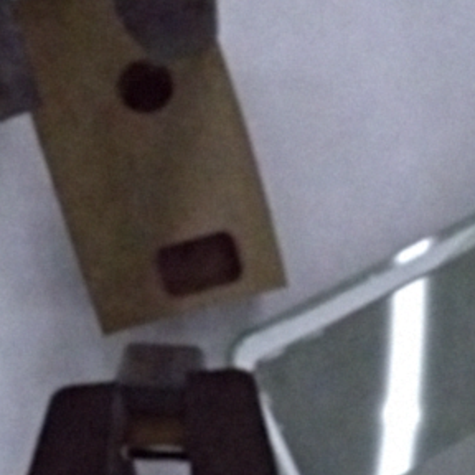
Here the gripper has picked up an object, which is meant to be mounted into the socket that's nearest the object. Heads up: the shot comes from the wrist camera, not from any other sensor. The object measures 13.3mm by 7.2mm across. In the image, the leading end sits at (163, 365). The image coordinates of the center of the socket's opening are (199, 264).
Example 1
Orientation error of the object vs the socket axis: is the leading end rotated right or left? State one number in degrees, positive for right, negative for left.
0

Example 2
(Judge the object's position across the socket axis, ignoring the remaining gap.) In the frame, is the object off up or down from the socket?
down

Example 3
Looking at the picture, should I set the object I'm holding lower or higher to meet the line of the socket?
higher

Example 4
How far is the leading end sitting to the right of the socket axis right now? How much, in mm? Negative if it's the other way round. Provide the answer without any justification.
-6.6

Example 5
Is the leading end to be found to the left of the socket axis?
Yes

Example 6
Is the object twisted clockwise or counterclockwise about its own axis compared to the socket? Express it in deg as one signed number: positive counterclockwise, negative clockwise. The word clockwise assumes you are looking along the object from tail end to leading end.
-19

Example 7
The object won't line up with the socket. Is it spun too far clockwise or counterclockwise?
It's spun 19° too far clockwise.

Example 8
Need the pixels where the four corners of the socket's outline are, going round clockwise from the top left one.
(152, 250), (232, 227), (245, 279), (167, 300)

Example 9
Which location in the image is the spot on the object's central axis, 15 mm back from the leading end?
(160, 409)

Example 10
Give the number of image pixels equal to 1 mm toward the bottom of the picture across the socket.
4.6

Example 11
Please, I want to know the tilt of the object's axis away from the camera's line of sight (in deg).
22°

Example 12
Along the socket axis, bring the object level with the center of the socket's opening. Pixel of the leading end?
(167, 310)

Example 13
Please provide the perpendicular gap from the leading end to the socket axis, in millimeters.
12.3 mm
